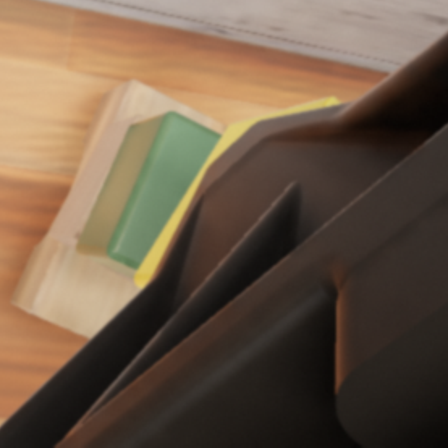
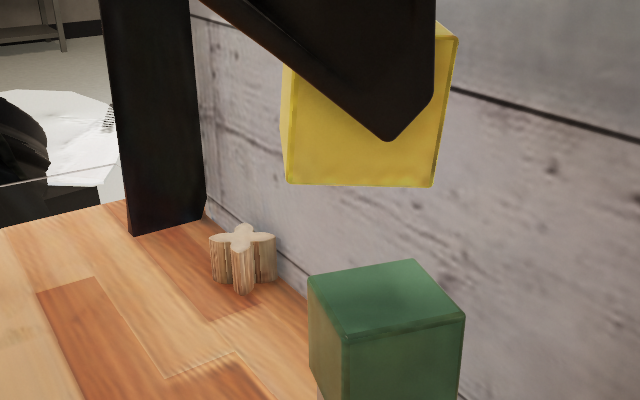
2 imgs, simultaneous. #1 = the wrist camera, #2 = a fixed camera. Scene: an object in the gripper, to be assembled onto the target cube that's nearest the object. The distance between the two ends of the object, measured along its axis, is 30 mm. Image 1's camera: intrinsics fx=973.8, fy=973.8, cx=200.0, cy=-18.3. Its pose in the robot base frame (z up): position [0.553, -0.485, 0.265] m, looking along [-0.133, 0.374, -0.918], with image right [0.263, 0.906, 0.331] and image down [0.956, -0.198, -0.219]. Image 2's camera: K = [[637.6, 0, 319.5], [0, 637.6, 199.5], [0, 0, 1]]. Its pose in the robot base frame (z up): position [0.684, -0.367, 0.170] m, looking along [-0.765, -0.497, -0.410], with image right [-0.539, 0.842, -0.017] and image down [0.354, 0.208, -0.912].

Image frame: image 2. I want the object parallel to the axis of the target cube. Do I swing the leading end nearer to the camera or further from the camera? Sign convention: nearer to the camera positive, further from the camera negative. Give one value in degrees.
+2
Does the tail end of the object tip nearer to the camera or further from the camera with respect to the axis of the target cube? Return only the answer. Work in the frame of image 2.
Nearer
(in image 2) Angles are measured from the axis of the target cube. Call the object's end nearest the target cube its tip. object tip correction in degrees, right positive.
6
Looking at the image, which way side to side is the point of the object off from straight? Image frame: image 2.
Left
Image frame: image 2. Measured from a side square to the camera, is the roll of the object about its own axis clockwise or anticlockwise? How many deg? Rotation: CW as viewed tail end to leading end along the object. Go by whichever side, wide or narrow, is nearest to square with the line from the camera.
Anticlockwise, 11°
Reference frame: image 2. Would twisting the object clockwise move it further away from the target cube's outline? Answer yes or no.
Yes
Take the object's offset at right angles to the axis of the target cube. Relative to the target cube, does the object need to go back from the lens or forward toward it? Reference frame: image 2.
Back from the lens, 1.3 mm.
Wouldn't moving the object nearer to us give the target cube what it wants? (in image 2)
No
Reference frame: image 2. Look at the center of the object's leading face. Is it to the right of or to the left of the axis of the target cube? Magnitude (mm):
Left, 7.6 mm
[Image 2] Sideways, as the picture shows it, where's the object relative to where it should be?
Too far left
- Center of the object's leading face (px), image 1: [252, 252]
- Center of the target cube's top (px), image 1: [205, 211]
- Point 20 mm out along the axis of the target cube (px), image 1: [244, 211]
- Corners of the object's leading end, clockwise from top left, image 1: [230, 120], [360, 227], [274, 393], [129, 281]
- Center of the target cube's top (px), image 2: [382, 292]
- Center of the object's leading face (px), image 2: [350, 157]
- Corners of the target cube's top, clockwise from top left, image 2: [305, 273], [414, 254], [469, 314], [342, 340]
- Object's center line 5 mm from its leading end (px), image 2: [352, 135]
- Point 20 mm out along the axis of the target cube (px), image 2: [384, 216]
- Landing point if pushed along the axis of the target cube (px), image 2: [350, 294]
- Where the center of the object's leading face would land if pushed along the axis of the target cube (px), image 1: [181, 246]
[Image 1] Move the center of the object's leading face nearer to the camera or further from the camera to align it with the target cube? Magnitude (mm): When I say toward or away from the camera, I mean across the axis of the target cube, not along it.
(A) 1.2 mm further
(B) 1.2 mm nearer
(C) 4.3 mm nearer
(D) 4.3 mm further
D
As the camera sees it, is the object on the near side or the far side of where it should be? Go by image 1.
the near side
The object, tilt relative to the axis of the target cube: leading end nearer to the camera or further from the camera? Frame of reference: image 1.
Nearer
